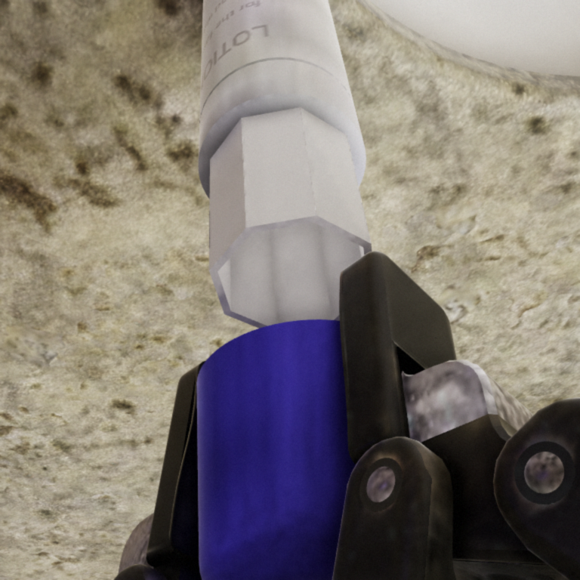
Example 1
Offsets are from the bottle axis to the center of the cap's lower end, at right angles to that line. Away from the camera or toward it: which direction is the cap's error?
Away from the camera.

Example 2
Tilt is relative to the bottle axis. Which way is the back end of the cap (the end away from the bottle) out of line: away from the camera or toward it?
Away from the camera

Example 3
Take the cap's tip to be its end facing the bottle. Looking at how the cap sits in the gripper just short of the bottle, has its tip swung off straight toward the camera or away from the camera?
Its tip has swung 5° toward the camera.

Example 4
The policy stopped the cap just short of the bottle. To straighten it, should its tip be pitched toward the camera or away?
Its tip should be pitched away from the camera.
